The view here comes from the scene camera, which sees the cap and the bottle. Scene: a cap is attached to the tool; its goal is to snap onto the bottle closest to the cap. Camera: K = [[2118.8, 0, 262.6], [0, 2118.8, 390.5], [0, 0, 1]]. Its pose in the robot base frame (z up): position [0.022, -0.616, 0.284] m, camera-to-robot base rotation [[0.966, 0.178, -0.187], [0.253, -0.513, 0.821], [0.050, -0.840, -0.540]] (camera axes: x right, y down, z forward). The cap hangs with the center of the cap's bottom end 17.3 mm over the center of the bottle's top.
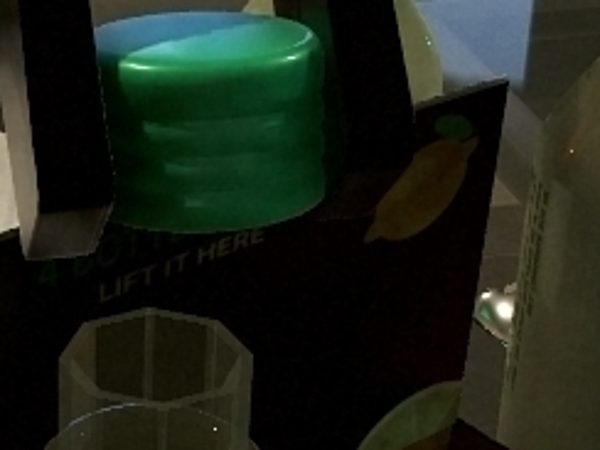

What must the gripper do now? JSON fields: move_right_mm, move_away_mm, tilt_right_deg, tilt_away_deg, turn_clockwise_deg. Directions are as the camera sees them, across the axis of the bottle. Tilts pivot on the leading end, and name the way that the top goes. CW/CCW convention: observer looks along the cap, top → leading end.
{"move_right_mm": -4.3, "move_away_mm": -3.8, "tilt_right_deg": 4, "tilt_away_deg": -11, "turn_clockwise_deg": 0}

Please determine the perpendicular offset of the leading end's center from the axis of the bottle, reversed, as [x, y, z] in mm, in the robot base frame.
[-3.1, -4.8, 0.0]

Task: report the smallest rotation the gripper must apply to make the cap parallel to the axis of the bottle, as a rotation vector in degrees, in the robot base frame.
[9, 6, 0]

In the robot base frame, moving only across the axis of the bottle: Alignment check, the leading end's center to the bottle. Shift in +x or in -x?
-x

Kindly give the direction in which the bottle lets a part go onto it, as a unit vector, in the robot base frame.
[0.00, 0.00, -1.00]

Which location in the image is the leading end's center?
(202, 197)

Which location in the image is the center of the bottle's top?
(156, 356)

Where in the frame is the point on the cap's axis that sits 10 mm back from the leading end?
(200, 102)

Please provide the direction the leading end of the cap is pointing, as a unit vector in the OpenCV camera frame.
[0.02, 0.93, 0.38]

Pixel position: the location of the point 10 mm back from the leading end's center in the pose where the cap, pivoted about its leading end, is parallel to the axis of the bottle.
(206, 108)

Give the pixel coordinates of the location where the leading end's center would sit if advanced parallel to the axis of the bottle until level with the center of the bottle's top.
(197, 339)
